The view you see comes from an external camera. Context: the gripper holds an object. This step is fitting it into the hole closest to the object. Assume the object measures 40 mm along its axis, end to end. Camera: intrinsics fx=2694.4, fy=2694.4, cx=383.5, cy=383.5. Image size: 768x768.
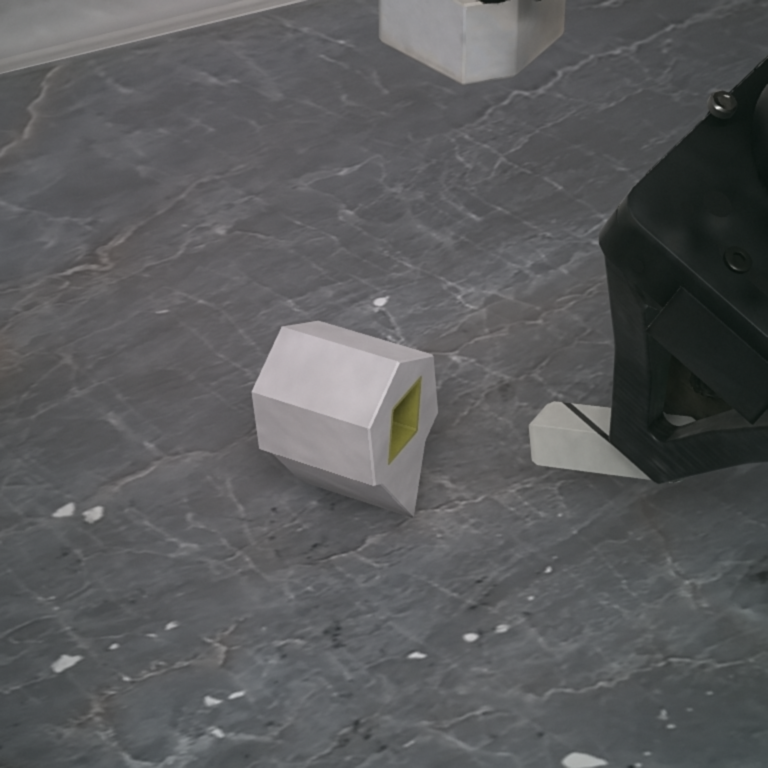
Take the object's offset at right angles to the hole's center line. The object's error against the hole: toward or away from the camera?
Away

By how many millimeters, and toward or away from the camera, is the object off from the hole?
0.9 mm away from the camera.

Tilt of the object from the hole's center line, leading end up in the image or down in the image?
Down

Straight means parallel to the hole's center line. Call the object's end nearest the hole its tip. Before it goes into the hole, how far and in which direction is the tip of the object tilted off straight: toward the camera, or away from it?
10° away from the camera

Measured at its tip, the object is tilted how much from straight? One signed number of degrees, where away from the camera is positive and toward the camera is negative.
+10°

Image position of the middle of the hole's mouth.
(404, 420)

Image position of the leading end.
(538, 432)

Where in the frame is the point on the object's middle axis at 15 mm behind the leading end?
(594, 439)

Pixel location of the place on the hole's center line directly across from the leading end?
(529, 458)

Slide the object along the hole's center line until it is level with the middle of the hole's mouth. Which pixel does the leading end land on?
(414, 394)

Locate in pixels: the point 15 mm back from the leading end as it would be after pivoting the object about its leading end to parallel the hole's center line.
(597, 450)
